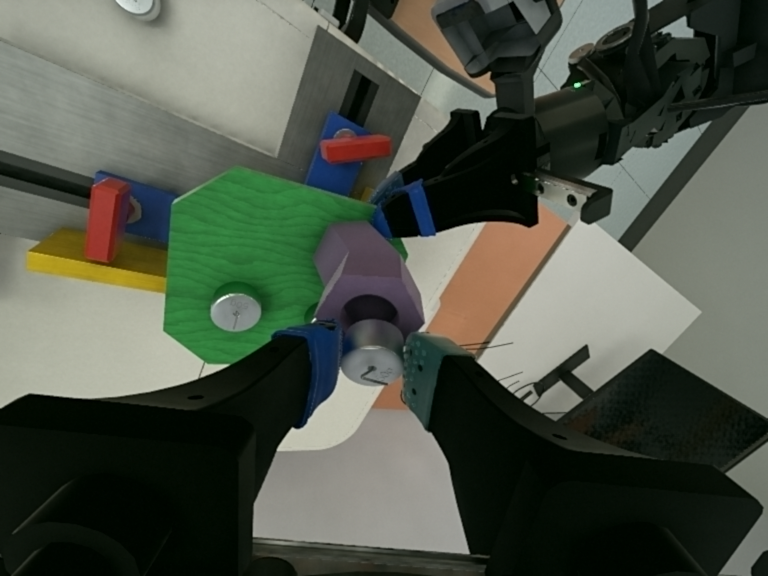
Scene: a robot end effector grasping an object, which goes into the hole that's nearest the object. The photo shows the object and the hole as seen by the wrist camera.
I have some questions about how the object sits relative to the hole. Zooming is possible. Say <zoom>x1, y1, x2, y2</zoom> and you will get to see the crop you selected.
<zoom>310, 250, 440, 380</zoom>
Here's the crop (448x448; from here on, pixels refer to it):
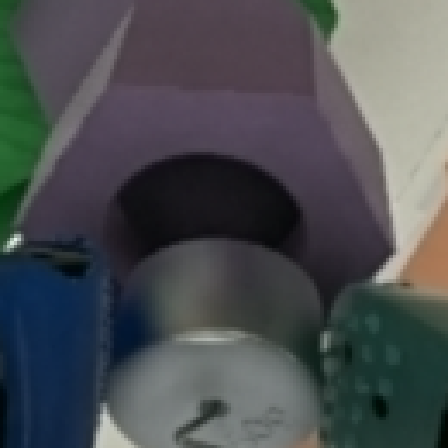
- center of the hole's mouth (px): [205, 242]
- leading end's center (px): [220, 308]
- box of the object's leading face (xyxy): [119, 235, 321, 372]
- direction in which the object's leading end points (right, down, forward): [0.03, -0.62, 0.78]
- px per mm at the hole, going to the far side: 6.7
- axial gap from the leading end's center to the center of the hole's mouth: 0.005 m
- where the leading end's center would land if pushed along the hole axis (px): [222, 285]
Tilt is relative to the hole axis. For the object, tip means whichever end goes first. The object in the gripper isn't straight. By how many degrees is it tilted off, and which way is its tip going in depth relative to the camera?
10°, tip toward the camera
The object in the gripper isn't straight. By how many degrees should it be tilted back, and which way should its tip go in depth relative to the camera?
10°, tip away from the camera
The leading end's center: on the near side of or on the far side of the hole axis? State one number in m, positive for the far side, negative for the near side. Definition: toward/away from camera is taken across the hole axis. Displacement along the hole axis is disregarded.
0.006
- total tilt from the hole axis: 10°
